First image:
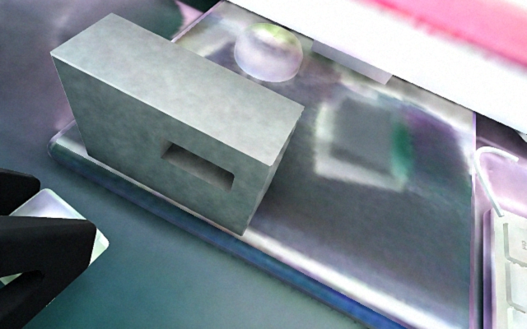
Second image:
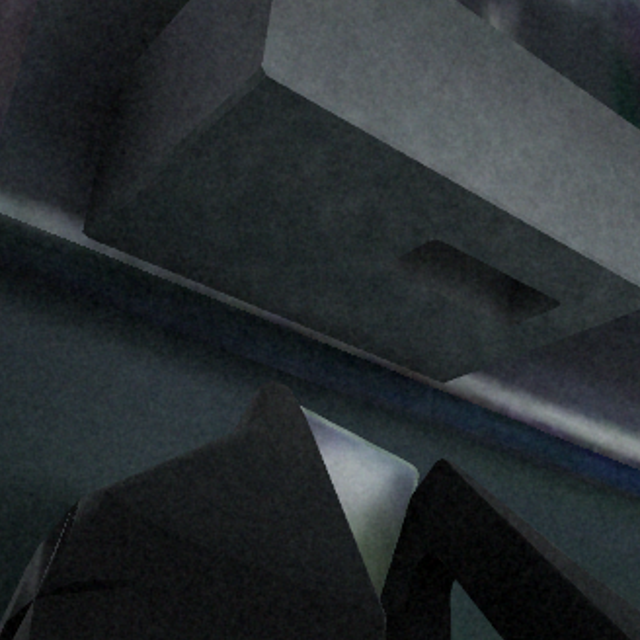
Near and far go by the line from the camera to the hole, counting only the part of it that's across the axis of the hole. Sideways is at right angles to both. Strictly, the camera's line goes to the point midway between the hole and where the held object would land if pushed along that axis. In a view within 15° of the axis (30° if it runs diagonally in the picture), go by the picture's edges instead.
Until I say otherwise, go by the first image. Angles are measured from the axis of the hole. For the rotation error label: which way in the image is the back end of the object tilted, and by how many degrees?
Left, 8°

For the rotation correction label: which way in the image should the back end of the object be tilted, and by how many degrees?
Right, 8°

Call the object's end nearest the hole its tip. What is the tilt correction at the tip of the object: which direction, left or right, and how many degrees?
Left, 8°

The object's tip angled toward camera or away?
toward

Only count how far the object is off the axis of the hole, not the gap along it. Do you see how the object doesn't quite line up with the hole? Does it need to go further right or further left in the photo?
It needs to go further right.
